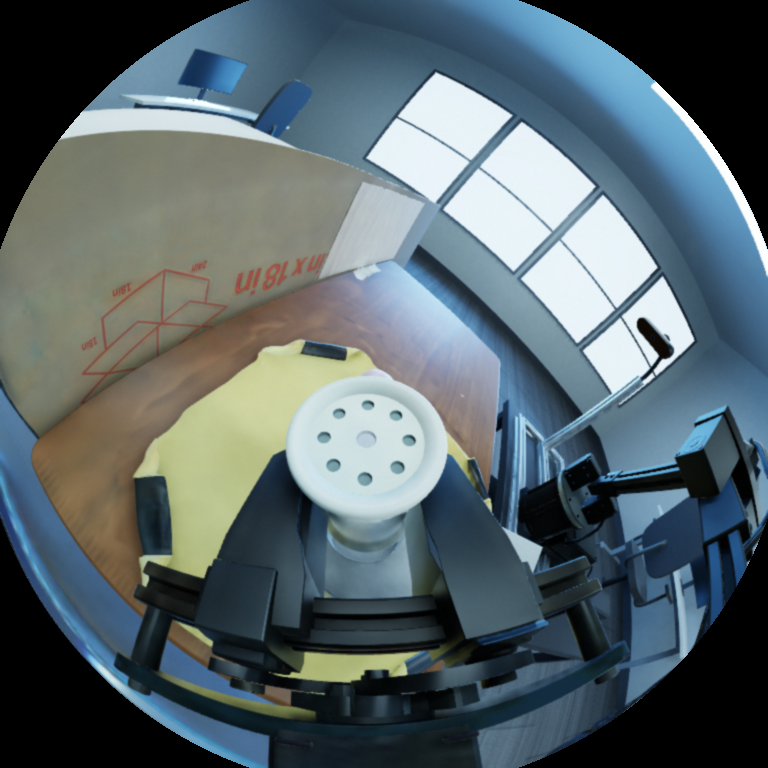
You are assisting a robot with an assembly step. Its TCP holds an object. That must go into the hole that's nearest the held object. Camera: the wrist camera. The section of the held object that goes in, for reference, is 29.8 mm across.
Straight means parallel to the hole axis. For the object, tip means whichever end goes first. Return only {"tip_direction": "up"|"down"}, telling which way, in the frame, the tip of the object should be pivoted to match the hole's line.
{"tip_direction": "up"}
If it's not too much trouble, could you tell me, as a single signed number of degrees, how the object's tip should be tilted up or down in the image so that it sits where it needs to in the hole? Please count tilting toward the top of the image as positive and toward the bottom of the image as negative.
+2°
